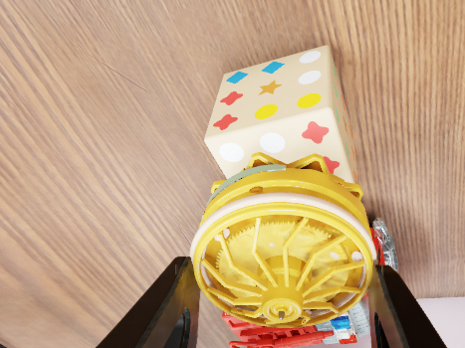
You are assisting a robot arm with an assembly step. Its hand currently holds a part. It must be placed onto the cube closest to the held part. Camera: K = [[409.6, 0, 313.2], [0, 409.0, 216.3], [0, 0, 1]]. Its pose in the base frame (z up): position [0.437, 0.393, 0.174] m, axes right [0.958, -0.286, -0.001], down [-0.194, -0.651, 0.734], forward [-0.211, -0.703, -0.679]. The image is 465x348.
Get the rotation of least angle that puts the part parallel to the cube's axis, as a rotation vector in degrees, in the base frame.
[6, -2, 0]
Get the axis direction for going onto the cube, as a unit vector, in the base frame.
[0.00, 0.00, -1.00]
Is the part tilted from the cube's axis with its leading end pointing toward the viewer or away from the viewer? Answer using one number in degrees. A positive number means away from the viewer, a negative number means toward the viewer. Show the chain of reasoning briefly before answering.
If it were straight, the part would be seen about 47° from end-on
It's seen about 41° from end-on
Its back end leans 47 - 41 = 6° toward the viewer, so its leading end points away from the viewer
Answer: 6
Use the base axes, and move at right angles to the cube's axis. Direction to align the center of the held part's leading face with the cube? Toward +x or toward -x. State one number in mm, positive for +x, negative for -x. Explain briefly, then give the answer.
Move to the right ≈ -1.0 mm, along [0.93, -0.37, 0.00]
Move away from the viewer ≈ 13.9 mm, along [-0.37, -0.93, 0.00]
x: -1.0 × 0.93 + 13.9 × -0.37 = -6.1 mm
Answer: -6.1
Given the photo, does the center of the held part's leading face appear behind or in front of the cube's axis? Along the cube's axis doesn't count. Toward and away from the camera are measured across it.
in front
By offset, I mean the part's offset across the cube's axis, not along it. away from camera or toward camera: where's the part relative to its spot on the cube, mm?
toward camera, 13.9 mm
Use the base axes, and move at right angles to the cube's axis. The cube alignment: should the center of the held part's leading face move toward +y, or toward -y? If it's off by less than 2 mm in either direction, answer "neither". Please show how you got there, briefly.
Move to the right ≈ -1.0 mm, along [0.93, -0.37, 0.00]
Move away from the viewer ≈ 13.9 mm, along [-0.37, -0.93, 0.00]
y: -1.0 × -0.37 + 13.9 × -0.93 = -12.6 mm
Answer: -y
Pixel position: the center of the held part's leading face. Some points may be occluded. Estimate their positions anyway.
(287, 216)
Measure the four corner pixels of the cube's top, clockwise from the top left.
(202, 141), (331, 107), (361, 204), (254, 226)
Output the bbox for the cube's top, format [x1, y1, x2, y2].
[202, 107, 361, 226]
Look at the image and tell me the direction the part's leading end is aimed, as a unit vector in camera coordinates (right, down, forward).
[-0.01, -0.65, 0.76]
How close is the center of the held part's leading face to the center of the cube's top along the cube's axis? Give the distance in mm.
35.4 mm
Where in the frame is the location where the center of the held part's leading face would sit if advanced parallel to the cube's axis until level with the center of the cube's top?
(291, 147)
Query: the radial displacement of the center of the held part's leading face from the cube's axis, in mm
13.9
